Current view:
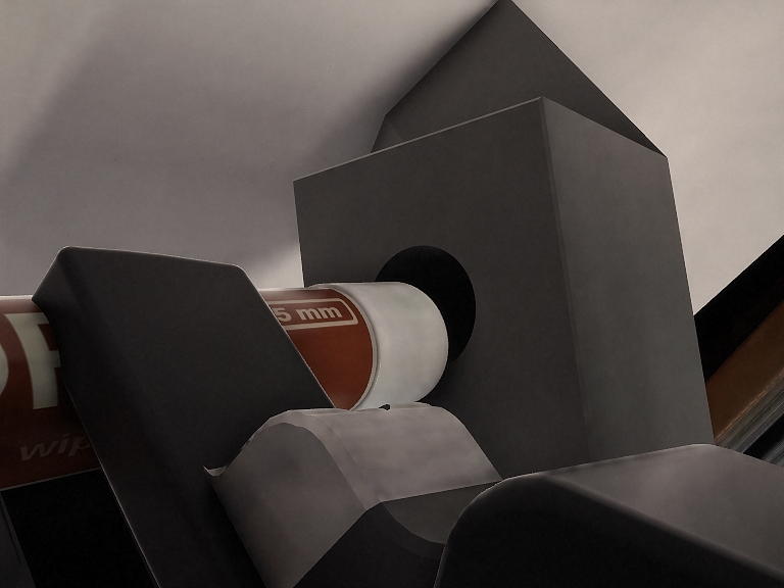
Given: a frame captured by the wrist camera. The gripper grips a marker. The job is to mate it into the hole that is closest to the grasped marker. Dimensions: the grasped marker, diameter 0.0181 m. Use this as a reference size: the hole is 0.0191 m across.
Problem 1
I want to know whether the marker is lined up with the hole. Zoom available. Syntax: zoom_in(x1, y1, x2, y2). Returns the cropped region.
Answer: zoom_in(280, 100, 660, 480)
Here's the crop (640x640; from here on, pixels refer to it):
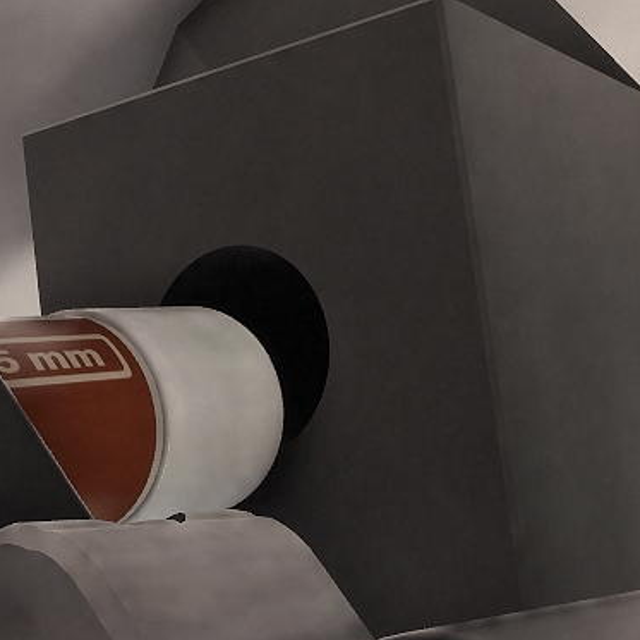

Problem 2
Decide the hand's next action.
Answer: Tilt the marker's back end 4° toward the top of the picture, pivoting on its leading end. Move the marker 5.0 mm toward the top of the picture and 2.4 mm to the near side. Then guide it straight in.
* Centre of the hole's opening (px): (235, 353)
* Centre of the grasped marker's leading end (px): (196, 409)
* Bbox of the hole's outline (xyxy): [149, 245, 329, 462]
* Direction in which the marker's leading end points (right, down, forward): [0.56, -0.02, 0.82]
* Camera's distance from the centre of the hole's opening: 13.4 cm
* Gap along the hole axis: 2.3 mm
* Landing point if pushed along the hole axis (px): (211, 409)
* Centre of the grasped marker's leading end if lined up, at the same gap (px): (220, 352)
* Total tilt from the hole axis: 4°
